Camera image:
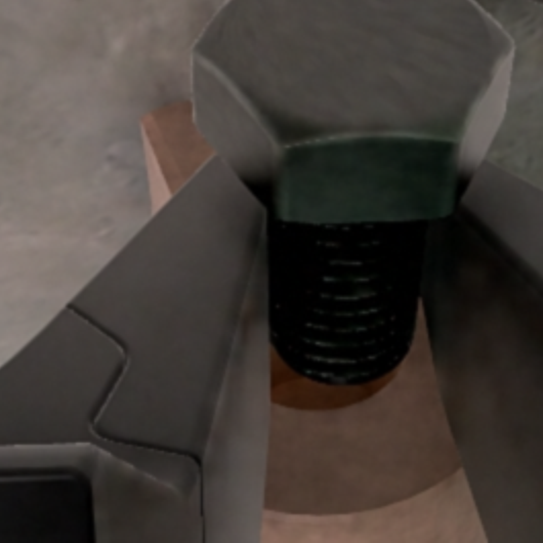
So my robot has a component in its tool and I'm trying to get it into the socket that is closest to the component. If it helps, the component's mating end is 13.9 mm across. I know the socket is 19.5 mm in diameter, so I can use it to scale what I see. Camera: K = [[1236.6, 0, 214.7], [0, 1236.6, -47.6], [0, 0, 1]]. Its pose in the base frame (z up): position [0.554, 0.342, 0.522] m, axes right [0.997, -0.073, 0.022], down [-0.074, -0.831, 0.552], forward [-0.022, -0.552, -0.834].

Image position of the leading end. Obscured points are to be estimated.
[340, 328]
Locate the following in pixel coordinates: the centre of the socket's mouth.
[314, 328]
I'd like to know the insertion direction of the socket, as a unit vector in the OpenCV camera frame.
[0.07, 0.83, 0.55]
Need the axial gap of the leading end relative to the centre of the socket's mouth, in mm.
12.2 mm
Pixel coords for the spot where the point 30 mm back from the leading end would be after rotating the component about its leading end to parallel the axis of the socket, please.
[333, 69]
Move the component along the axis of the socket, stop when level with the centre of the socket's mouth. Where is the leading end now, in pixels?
[342, 413]
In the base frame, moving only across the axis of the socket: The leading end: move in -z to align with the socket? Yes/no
yes
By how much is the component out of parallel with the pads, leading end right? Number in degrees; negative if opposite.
-0.2
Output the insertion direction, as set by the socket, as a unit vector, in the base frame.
[0.00, -1.00, 0.00]
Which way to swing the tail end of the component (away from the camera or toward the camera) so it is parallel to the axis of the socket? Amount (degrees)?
away, 0.7°
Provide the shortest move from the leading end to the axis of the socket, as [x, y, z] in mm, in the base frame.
[-1.8, 0.0, -10.2]
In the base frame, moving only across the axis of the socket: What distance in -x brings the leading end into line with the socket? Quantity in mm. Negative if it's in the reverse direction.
+1.8
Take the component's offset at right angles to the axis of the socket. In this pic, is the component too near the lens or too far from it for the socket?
Too near
